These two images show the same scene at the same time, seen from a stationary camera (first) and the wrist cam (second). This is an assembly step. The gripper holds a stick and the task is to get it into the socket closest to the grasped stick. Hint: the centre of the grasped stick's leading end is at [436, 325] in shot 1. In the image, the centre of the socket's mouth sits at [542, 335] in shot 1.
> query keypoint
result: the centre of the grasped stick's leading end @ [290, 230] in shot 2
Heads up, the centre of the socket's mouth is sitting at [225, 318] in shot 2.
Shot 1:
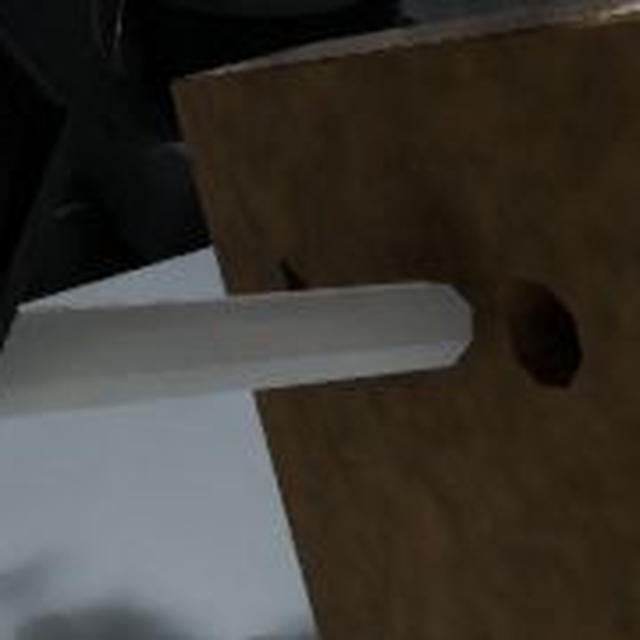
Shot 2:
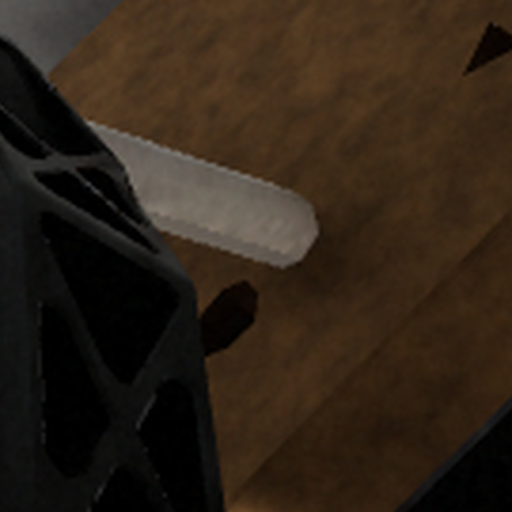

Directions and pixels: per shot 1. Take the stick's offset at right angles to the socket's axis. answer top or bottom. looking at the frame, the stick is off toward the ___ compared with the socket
top

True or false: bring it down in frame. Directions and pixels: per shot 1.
True

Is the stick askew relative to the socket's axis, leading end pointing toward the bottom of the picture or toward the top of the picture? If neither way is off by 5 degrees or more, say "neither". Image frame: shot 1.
down

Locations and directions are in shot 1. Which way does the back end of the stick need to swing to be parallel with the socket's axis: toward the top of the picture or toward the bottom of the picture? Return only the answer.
down

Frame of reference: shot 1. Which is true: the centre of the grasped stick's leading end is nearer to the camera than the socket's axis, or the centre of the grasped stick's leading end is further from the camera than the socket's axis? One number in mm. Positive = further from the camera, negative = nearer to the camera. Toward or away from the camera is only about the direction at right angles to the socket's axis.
9.6

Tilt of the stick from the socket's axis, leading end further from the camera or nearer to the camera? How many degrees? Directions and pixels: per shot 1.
further, 23 degrees
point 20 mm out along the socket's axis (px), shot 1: [290, 448]
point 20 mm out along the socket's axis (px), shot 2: [88, 189]
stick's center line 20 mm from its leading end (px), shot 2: [143, 182]
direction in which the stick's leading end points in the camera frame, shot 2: [0.69, 0.33, 0.65]
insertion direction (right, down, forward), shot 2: [0.63, 0.67, 0.39]
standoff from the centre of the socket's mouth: 1.9 mm
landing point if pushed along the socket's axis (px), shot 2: [303, 242]
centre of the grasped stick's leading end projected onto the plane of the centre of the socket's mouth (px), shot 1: [457, 316]
